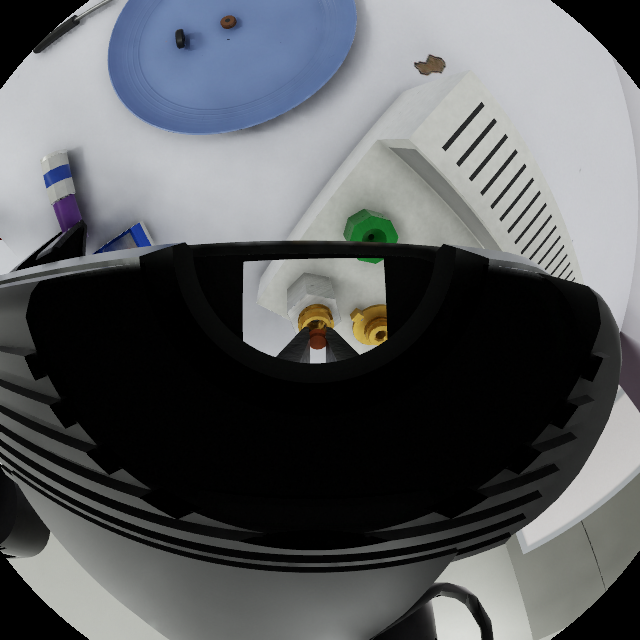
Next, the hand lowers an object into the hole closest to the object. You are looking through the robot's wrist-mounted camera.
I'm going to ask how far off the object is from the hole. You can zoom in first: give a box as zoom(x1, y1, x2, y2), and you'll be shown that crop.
zoom(250, 280, 350, 380)
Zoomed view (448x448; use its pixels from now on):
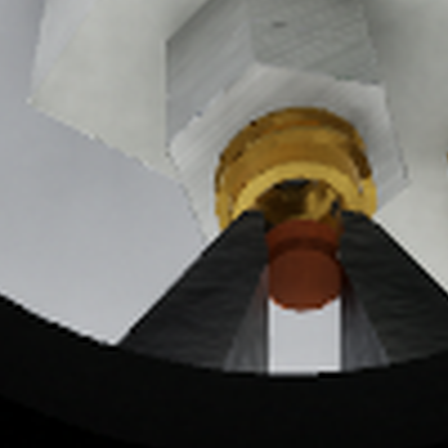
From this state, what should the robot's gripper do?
Tilt the object's tail end 4 deg right and 7 deg to the far side, pivoting on its leading end. Shift the object 4.0 mm to the far side. Then push it straight in.
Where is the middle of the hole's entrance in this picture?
(298, 218)
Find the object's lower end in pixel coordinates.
(302, 251)
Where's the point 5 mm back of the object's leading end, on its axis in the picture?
(303, 272)
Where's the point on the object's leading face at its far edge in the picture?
(308, 287)
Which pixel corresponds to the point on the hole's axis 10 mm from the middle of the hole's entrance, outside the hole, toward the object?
(305, 262)
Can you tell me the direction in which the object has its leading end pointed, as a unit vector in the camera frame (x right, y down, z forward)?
[-0.02, -0.50, 0.87]
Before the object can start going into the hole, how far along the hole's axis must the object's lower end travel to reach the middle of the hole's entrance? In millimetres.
12.4 mm
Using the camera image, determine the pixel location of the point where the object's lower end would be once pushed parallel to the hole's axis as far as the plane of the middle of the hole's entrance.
(294, 196)
